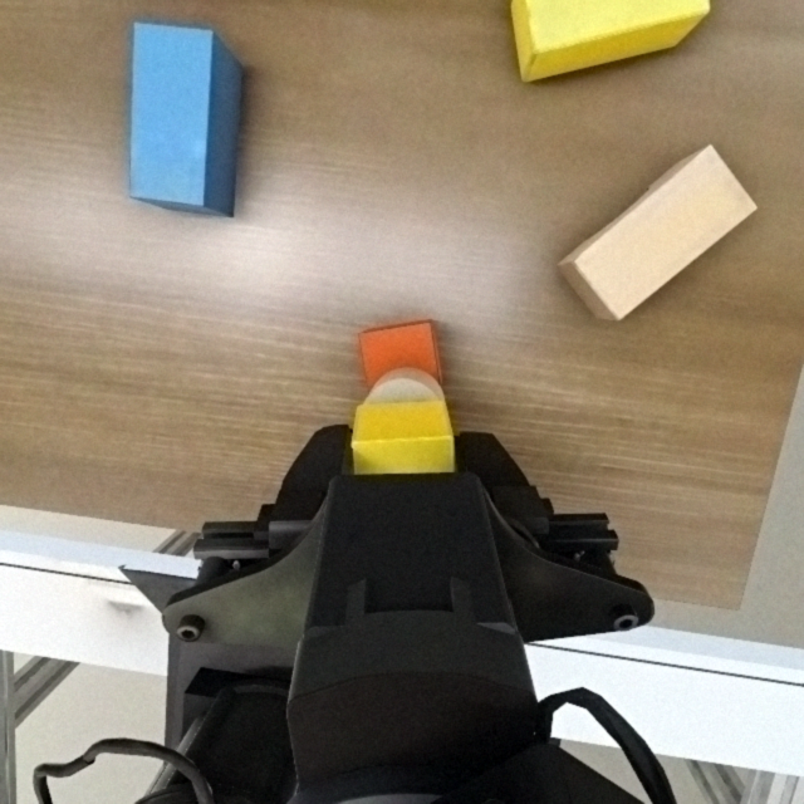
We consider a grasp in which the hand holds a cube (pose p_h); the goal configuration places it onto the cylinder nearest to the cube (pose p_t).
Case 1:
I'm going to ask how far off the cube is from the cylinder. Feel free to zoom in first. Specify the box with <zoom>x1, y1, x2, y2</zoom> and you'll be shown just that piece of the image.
<zoom>300, 320, 490, 510</zoom>
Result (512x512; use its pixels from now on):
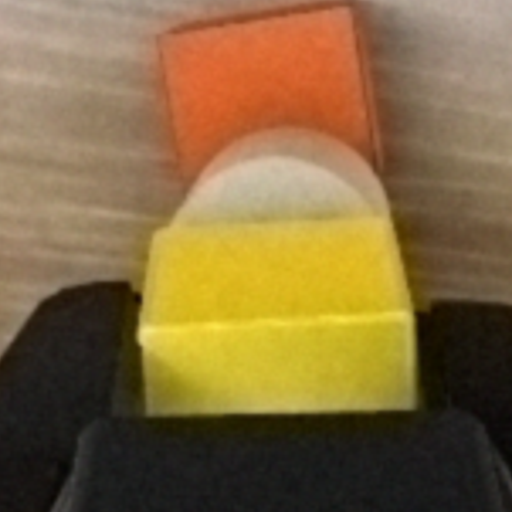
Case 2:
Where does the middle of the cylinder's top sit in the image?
(275, 272)
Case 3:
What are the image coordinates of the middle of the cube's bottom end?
(278, 328)
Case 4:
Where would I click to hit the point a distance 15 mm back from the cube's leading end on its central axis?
(279, 383)
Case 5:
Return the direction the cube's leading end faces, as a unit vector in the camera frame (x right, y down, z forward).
[-0.01, -0.35, 0.94]
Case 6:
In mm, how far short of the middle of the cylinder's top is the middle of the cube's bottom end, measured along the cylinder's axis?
Can't tell exactly when looking along the axis: probably 0 to 18 mm. A side view would settle it.
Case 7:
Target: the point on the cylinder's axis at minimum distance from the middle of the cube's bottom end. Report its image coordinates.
(273, 280)
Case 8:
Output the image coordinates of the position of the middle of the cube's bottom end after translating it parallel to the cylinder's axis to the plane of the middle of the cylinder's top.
(280, 320)
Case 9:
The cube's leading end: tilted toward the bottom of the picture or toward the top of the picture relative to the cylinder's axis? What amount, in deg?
10° up
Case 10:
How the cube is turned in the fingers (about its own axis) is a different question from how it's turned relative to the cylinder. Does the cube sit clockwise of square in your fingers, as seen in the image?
No
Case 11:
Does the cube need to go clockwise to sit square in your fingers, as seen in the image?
Yes
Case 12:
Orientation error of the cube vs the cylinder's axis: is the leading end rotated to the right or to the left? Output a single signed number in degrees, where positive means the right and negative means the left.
-4
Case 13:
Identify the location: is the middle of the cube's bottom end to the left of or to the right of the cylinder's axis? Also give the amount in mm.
0.6 mm right
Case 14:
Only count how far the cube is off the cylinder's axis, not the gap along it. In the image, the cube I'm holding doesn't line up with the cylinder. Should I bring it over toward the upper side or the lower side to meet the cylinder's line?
upper
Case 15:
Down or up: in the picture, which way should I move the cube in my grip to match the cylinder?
up
